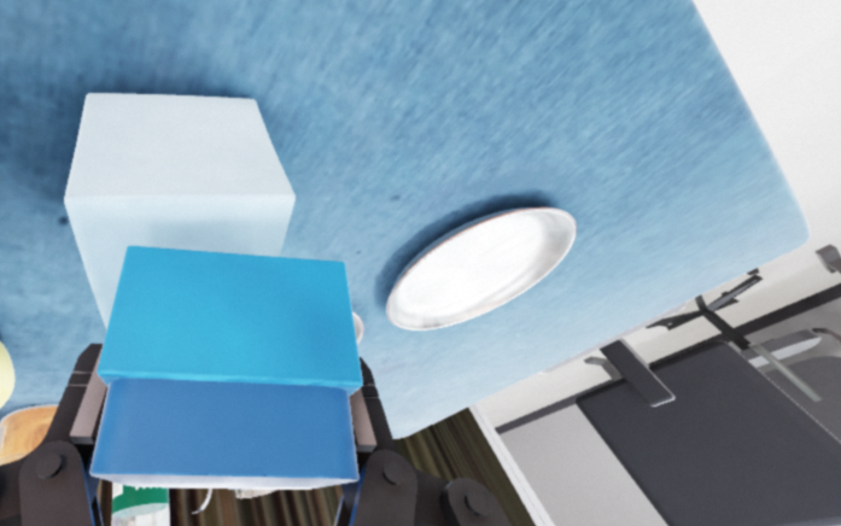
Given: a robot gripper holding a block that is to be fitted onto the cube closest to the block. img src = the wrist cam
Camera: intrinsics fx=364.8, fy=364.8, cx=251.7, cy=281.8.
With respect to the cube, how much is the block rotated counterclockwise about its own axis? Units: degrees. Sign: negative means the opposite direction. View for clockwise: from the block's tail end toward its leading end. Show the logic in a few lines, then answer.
Across its leading end, its midline runs from (142, 299) to (318, 310)
Matched to the cube, that would run from (141, 298) to (317, 311)
So it's rolled about 2° counterclockwise
=> 2

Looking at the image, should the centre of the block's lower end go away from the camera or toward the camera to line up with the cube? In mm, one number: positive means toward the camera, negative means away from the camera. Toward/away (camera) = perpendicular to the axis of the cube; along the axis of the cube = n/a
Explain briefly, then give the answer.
Leading end at (232, 305), cube at (187, 278)
Gap along the axis ≈ 11.7 mm
Pushed straight on, it lands at (227, 279)
Its miss has a component of 7.1 px away from the camera
Scale that way ≈ 1.74 px/mm
Offset = 7.1 / 1.74 = 4.1 mm
=> 4.1

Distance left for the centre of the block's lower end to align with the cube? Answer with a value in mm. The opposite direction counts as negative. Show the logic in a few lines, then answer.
Leading end at (232, 305), cube at (187, 278)
Gap along the axis ≈ 11.7 mm
Pushed straight on, it lands at (227, 279)
Its miss has a component of 38.9 px right
Scale that way ≈ 2.75 px/mm
Offset = 38.9 / 2.75 = 14.1 mm
=> 14.1

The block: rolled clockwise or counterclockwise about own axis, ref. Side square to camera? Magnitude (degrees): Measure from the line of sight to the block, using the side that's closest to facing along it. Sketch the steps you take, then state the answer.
Across its leading end, its midline runs from (142, 299) to (318, 310)
Square to the camera, that would run from (142, 301) to (319, 308)
So it's rolled about 3° clockwise
=> 3° clockwise

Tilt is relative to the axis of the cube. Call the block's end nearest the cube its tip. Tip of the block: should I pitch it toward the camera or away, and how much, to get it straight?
Away, 7°

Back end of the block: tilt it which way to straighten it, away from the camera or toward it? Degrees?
Toward the camera, 7°

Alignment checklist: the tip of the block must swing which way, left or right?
left
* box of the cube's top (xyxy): [62, 199, 294, 337]
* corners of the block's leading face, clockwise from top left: (125, 244), (346, 261), (299, 343), (152, 335)
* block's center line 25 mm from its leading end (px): (228, 374)
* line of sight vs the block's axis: 62°
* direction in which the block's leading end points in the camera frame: [0.01, -0.85, 0.53]
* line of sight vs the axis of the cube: 50°
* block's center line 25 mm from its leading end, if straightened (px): (244, 369)
